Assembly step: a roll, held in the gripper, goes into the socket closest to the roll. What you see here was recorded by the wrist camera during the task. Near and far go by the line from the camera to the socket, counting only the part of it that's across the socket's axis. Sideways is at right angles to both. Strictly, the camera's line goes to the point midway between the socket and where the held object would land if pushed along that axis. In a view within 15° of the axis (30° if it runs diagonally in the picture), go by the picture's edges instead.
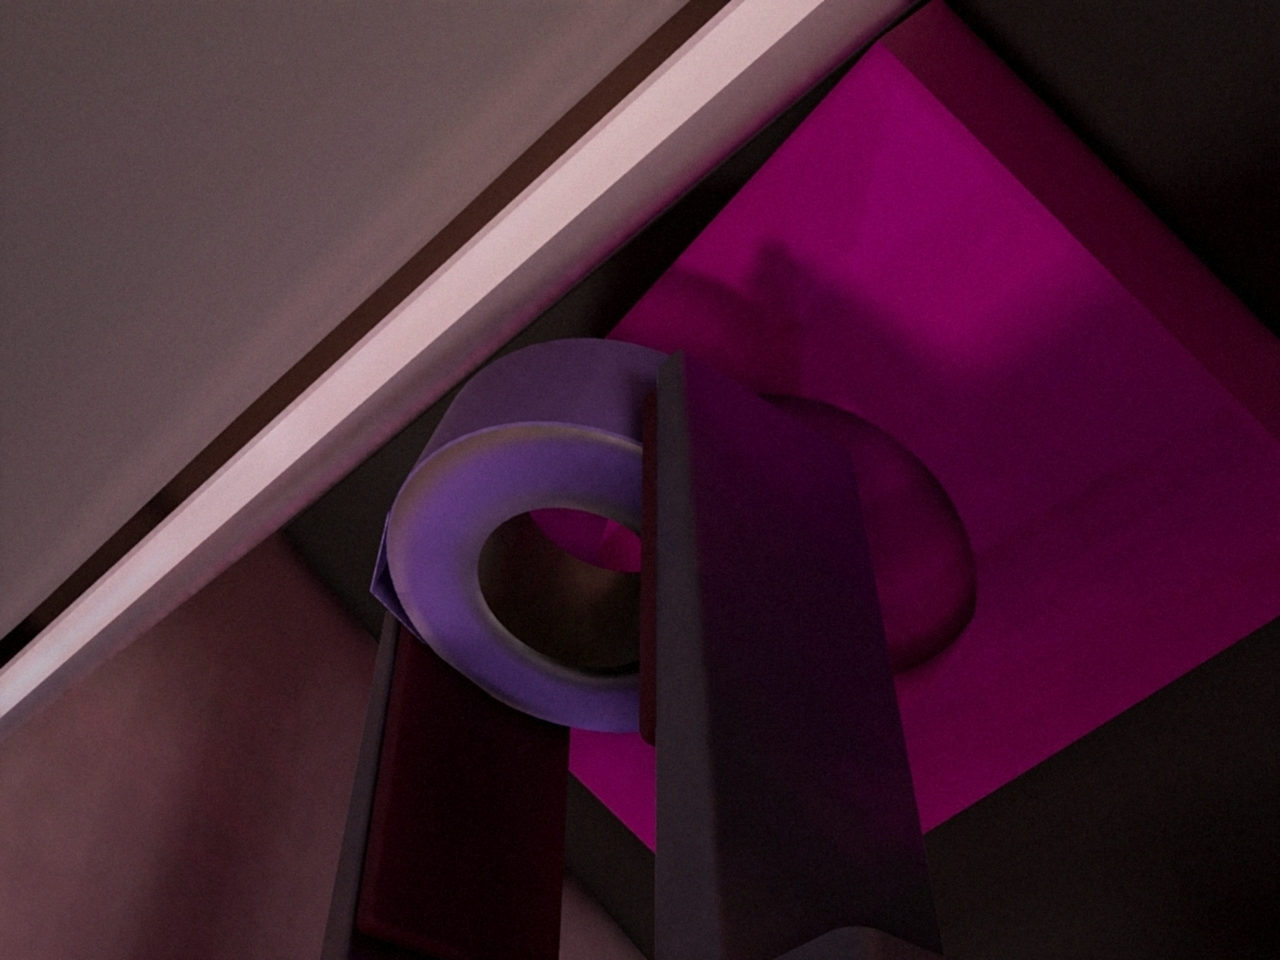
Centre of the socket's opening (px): (775, 565)
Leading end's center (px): (601, 498)
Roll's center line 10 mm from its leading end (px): (579, 550)
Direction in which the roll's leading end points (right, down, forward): [0.23, -0.59, 0.78]
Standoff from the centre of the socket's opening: 17.2 mm
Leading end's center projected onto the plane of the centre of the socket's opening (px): (655, 439)
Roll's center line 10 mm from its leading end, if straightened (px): (565, 537)
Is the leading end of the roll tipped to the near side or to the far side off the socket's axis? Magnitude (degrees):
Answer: 3° to the near side
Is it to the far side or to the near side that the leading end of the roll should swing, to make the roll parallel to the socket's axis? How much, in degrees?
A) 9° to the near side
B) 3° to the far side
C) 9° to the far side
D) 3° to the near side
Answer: B
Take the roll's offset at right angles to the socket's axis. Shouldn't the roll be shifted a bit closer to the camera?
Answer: No
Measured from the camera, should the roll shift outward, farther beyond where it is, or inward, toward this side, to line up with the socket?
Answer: Outward
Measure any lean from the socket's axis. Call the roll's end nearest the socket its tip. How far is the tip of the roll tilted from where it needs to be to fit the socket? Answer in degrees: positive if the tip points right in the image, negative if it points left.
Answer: -13°
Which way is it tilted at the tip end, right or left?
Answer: left
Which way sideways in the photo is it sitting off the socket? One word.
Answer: left
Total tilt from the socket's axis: 13°
